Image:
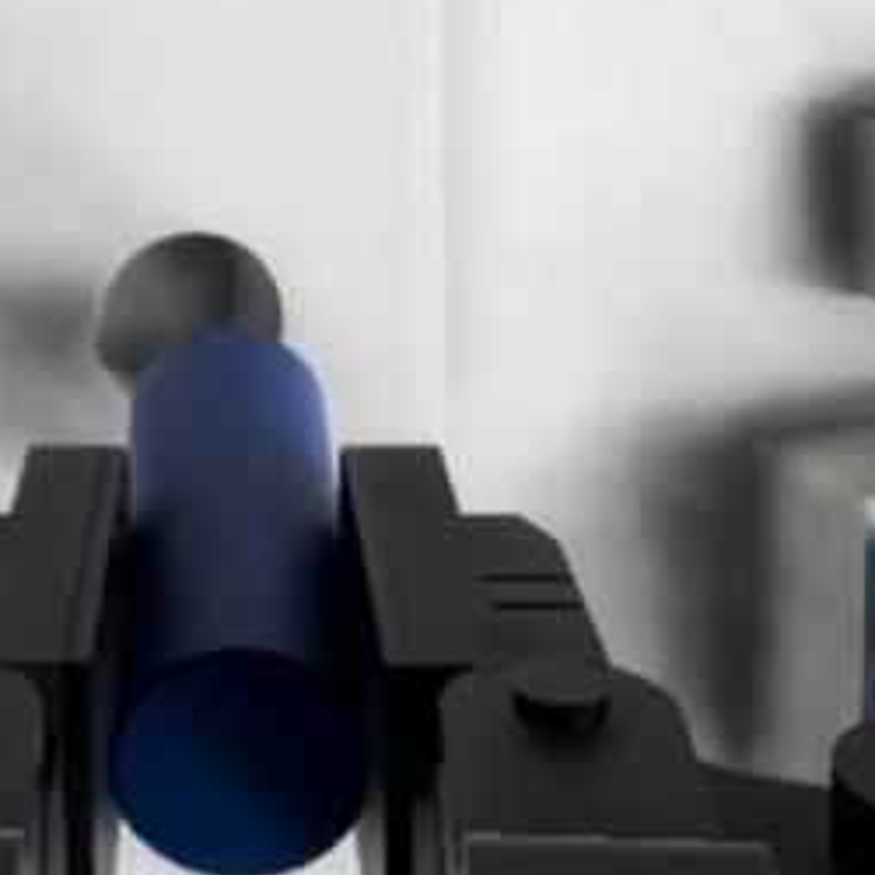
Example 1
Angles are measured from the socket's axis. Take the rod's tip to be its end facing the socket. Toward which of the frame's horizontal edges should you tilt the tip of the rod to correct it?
Toward the bottom edge
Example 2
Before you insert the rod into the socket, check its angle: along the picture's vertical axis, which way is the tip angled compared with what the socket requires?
Up
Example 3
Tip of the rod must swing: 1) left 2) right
1
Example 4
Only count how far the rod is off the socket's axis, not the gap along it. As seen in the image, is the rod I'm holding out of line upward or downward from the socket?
downward
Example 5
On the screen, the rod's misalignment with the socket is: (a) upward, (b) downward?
(b) downward
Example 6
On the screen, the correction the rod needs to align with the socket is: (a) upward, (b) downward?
(a) upward
